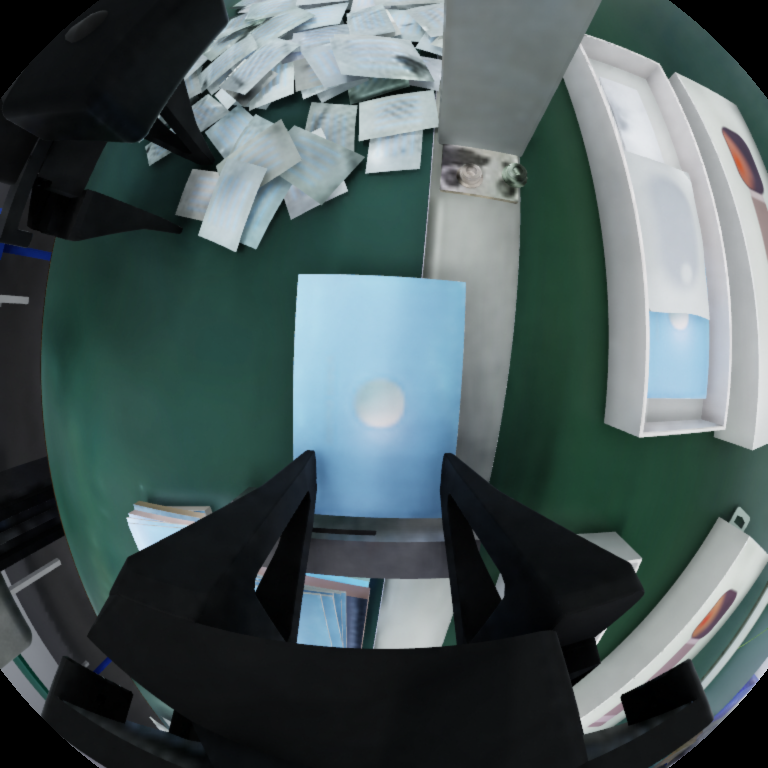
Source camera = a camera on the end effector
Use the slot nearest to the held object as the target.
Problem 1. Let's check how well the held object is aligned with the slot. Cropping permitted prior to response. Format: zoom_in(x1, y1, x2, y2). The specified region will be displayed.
zoom_in(200, 200, 630, 630)
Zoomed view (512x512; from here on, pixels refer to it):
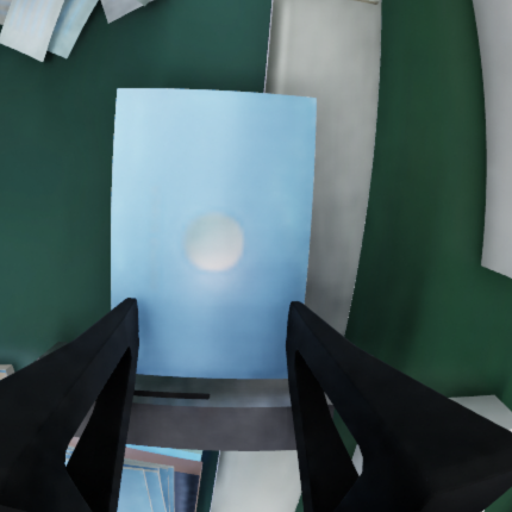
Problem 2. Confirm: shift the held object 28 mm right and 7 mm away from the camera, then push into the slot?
Not yet. That move goes the wrong way. Tilt the held object's rear end 5° left, pivoting on its leading end. Twist it 7° clockwise, as seen from its rear end. Move the held object 28 mm left and 7 mm away from the camera. Then push it straight in.
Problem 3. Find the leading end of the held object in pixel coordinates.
(204, 377)
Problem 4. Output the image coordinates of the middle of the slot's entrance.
(120, 391)
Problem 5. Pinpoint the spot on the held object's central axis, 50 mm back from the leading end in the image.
(211, 217)
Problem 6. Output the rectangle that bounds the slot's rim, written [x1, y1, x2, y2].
[40, 380, 210, 399]
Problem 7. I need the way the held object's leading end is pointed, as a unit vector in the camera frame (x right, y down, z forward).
[-0.05, 0.99, 0.10]
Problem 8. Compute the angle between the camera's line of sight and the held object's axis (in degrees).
61°
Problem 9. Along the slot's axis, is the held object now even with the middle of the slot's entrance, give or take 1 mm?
No
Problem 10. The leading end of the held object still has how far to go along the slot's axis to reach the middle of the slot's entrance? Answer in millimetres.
7 mm
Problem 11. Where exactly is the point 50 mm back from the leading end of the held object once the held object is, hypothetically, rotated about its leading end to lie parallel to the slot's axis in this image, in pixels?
(196, 217)
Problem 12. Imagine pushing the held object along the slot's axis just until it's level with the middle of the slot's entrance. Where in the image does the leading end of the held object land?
(205, 395)
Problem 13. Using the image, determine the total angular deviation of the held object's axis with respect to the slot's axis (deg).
5°
